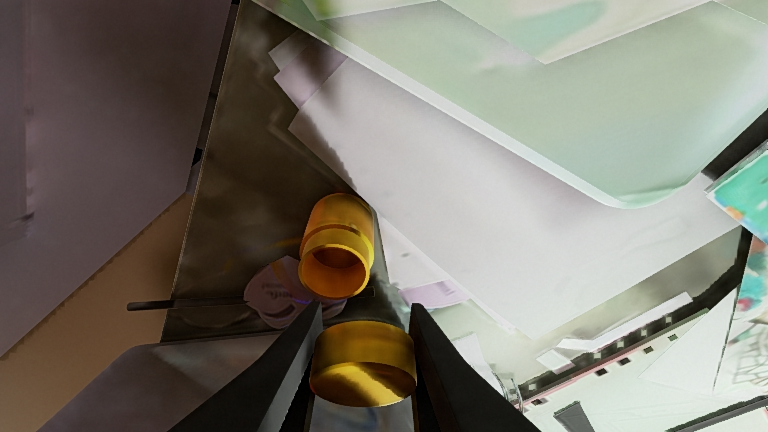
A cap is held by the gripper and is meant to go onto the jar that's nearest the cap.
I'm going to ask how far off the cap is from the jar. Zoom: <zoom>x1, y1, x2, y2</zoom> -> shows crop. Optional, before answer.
<zoom>230, 160, 470, 400</zoom>
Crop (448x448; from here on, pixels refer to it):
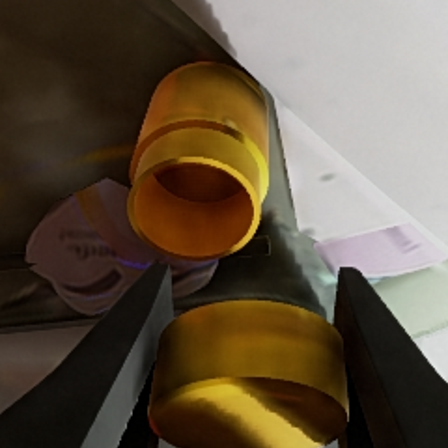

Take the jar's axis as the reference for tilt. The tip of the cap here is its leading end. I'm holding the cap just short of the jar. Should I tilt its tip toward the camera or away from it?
Away from the camera.

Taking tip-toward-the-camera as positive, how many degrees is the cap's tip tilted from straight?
12 degrees

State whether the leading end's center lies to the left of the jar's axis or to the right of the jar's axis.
Right

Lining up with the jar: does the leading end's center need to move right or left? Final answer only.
Left

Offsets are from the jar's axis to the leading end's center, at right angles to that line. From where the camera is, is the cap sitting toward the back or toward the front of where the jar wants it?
back

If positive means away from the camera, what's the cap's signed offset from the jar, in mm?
+4.7 mm
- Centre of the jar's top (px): (194,211)
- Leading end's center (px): (251,350)
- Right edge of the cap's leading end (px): (342,355)
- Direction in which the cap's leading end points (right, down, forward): [-0.01, -0.66, 0.75]

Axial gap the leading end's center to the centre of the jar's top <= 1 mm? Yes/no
No
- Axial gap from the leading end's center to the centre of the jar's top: 26.3 mm
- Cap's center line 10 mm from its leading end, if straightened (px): (249,409)
